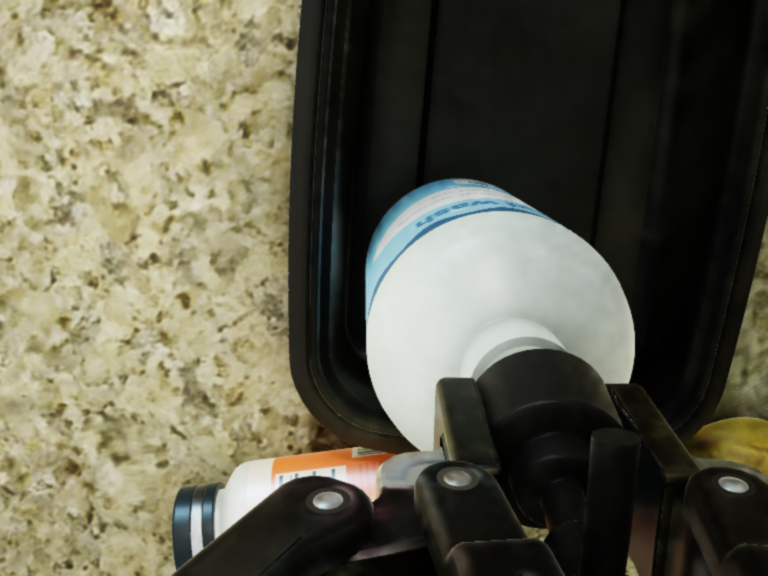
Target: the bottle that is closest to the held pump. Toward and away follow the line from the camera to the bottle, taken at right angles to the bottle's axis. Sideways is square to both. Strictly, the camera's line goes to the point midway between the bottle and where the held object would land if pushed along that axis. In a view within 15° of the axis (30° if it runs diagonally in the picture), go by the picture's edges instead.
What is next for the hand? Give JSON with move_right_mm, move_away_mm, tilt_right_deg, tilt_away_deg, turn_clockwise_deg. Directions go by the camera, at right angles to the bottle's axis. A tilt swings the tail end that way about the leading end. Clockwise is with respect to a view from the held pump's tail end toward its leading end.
{"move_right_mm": -0.1, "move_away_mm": 0.4, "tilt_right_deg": 8, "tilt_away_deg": -11, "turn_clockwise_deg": 0}
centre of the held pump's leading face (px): (536, 409)
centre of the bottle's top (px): (526, 392)
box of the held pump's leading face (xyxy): [465, 347, 608, 467]
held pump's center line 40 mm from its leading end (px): (578, 553)
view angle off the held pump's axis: 34°
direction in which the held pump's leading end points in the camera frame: [0.00, -0.42, 0.91]
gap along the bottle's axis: 11.4 mm
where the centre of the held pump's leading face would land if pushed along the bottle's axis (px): (525, 390)
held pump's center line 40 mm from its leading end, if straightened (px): (590, 498)
